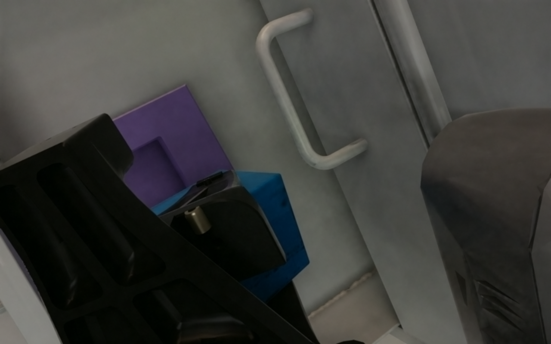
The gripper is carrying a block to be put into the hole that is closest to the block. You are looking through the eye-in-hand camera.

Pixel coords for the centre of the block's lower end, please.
(199, 231)
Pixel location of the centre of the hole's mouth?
(142, 200)
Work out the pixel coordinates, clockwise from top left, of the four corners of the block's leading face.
(138, 214), (219, 168), (249, 245), (178, 298)
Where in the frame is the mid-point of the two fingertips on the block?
(244, 230)
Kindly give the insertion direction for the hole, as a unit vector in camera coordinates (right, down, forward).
[-0.37, 0.01, 0.93]
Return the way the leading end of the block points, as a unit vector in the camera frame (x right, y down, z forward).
[-0.67, -0.04, 0.74]
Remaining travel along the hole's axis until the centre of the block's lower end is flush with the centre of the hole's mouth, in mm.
Unclear from nearly end-on: probably 0 to 22 mm. A look from the side would settle it.
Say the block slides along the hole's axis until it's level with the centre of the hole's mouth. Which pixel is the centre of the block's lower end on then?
(193, 227)
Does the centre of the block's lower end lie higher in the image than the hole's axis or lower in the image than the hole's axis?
lower
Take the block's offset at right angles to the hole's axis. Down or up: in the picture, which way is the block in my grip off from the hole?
down
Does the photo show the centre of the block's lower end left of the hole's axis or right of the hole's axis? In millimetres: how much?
right, 27 mm
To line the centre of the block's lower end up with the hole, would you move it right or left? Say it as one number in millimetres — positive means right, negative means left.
-27
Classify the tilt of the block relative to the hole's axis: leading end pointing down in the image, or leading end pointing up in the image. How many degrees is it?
Can't tell exactly from this view: somewhere between 32° up and 5° down. A closer look or another angle would help.
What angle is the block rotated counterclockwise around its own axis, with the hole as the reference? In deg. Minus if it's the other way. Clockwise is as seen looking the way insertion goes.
-5
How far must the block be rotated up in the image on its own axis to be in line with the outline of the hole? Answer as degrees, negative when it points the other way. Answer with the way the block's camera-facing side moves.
-5
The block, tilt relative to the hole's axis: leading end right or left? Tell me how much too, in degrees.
Hard to tell from this view: probably between 50° left and 13° left. A closer look or another angle would help.
